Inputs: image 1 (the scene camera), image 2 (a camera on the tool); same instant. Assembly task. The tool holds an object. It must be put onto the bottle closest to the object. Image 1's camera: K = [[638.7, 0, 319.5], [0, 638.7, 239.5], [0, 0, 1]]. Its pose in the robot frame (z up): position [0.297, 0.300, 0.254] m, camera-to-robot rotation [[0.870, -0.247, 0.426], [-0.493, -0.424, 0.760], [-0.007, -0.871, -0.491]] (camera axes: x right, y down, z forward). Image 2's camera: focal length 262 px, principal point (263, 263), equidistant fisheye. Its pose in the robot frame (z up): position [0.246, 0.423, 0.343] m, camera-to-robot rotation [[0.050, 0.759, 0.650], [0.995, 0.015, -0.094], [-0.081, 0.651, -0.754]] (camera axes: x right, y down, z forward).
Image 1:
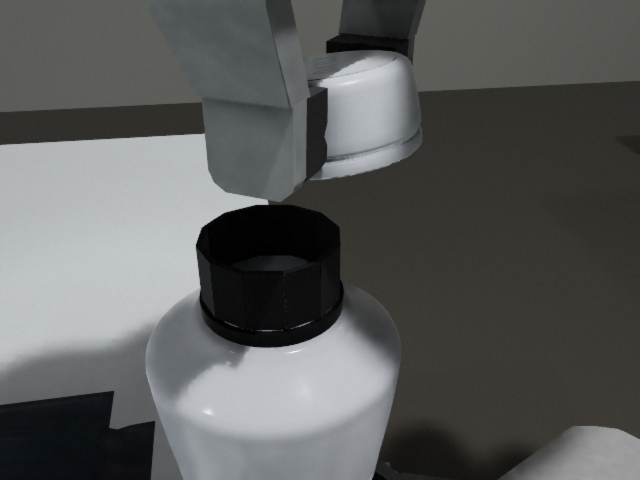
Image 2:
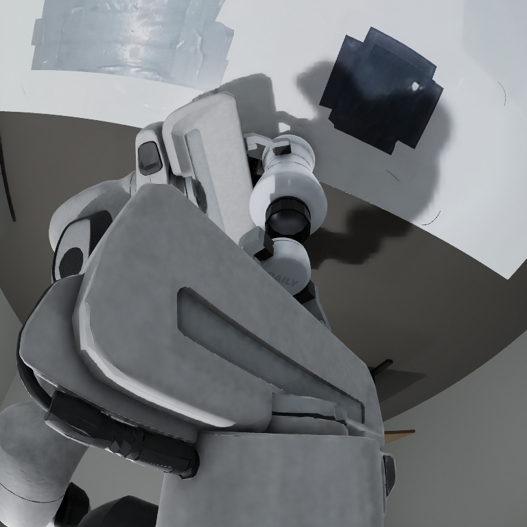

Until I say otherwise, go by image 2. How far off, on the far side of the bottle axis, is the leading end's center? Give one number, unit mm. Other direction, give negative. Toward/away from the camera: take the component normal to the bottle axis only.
14.3
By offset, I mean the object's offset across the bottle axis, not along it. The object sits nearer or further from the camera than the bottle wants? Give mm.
Further, 14.3 mm.
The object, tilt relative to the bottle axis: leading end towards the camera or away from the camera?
Away
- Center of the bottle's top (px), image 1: (269, 235)
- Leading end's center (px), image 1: (332, 150)
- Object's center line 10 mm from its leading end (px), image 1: (326, 106)
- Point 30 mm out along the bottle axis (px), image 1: (263, 113)
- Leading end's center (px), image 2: (279, 261)
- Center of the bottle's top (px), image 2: (287, 228)
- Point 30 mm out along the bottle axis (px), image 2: (287, 254)
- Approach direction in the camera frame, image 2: [0.08, -0.65, 0.75]
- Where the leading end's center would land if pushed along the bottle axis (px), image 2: (280, 244)
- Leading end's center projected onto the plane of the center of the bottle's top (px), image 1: (332, 230)
